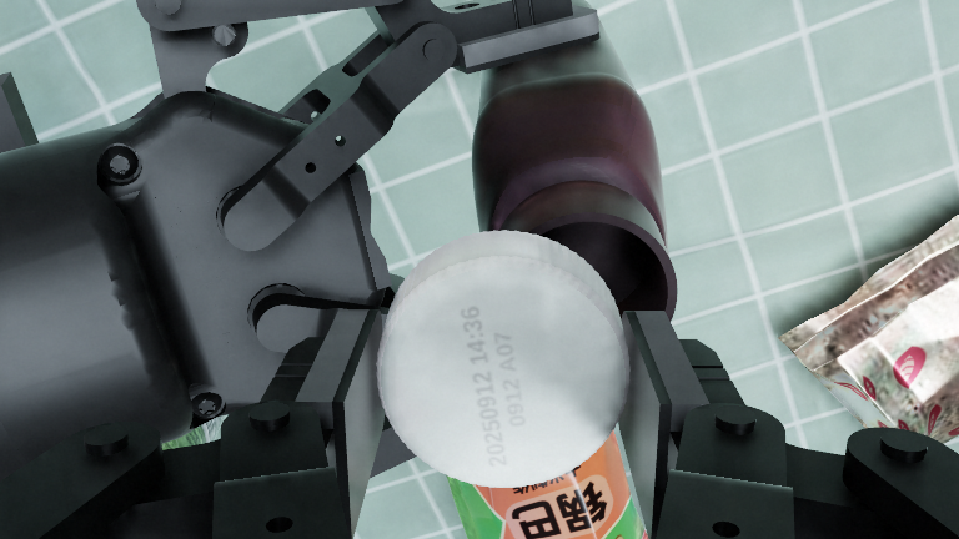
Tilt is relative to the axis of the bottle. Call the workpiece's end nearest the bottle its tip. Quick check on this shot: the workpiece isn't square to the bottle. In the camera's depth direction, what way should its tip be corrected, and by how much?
Toward the camera, 5.6°
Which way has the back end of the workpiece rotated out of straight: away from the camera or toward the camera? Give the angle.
Toward the camera, 5.6°
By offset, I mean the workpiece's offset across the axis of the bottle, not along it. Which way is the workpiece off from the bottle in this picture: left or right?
left
